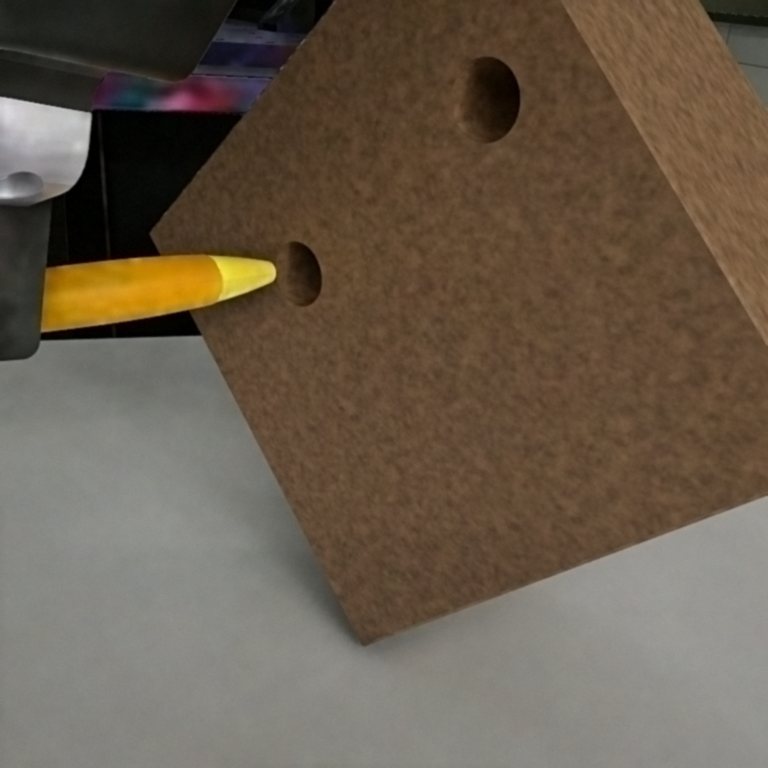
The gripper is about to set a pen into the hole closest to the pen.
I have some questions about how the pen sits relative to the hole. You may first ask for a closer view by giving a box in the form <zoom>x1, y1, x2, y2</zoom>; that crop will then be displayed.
<zoom>90, 120, 370, 400</zoom>
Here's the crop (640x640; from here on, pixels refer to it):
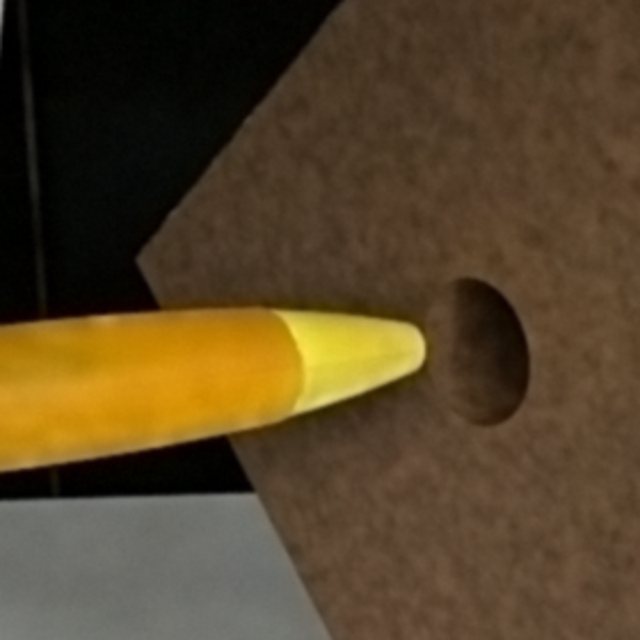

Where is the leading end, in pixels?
[410, 347]

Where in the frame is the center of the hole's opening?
[475, 352]

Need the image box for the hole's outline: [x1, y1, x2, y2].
[424, 277, 529, 426]

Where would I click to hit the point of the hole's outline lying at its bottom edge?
[493, 426]

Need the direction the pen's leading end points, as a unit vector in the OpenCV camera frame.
[0.66, -0.18, 0.73]

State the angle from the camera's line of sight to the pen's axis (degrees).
48.5 degrees

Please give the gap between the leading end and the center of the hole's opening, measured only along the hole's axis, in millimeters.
3 mm

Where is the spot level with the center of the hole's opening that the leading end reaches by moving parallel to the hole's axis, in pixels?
[433, 341]

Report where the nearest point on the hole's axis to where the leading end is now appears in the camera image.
[452, 358]

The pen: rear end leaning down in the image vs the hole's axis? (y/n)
No

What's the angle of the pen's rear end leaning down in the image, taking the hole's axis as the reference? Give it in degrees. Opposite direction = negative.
-4.2

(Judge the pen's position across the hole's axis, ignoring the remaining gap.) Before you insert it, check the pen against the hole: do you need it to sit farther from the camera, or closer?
Closer

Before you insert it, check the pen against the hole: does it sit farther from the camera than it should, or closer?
Farther

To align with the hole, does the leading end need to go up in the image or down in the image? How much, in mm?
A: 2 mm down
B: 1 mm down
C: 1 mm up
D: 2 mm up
A
